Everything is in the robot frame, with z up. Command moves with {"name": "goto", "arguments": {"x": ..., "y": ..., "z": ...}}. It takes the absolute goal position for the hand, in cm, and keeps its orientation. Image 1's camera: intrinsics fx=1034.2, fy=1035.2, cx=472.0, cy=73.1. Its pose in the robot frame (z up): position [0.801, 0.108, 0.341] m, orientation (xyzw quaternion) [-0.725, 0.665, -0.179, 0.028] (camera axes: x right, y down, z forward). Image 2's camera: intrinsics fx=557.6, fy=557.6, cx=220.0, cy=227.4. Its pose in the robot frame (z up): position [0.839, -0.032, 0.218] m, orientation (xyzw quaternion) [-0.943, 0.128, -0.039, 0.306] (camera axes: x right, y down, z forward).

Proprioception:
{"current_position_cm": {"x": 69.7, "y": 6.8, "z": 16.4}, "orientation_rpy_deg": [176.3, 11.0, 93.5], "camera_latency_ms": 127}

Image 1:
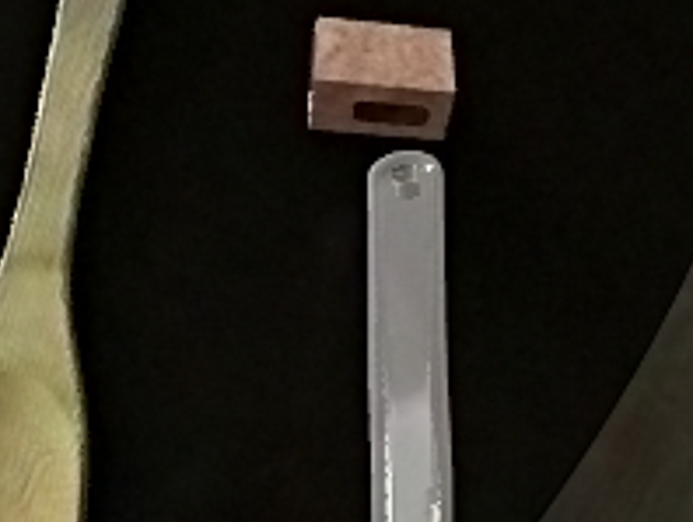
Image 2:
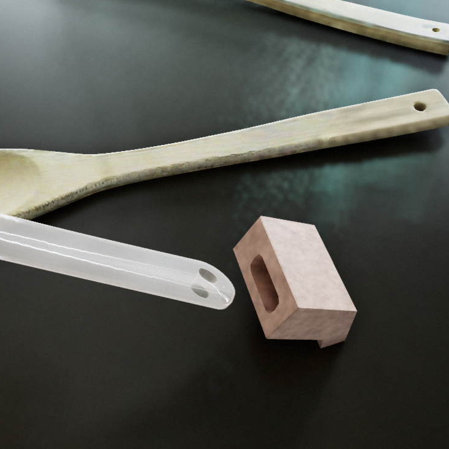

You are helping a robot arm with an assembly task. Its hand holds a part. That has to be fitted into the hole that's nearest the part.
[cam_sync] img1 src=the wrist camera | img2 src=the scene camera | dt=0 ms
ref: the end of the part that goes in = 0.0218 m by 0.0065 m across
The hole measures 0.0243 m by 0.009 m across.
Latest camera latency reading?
127 ms

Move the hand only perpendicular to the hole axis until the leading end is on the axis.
{"name": "goto", "arguments": {"x": 69.7, "y": 7.2, "z": 16.3}}

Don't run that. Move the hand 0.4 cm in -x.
{"name": "goto", "arguments": {"x": 69.3, "y": 6.8, "z": 16.4}}
